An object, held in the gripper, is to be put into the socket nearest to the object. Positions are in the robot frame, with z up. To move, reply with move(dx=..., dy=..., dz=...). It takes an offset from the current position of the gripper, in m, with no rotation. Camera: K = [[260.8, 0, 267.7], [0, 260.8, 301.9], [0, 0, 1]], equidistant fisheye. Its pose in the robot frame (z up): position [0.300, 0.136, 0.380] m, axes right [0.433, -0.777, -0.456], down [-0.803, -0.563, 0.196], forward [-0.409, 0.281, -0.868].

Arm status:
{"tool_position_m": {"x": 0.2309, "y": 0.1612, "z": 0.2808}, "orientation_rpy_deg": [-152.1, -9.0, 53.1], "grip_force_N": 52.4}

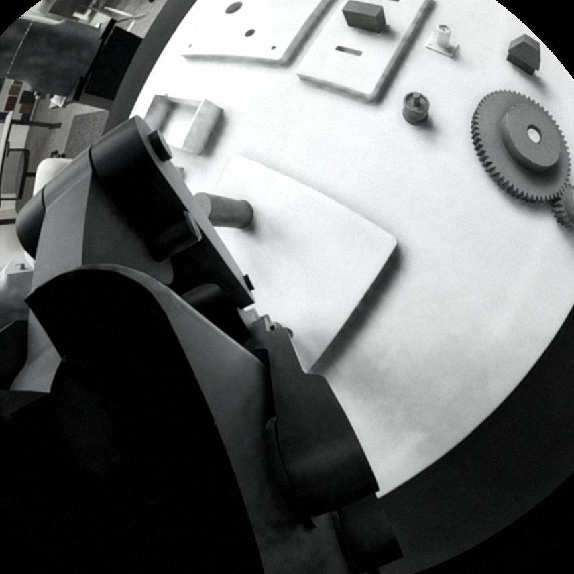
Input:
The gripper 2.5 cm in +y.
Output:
move(dx=0.0000, dy=0.0250, dz=0.0000)
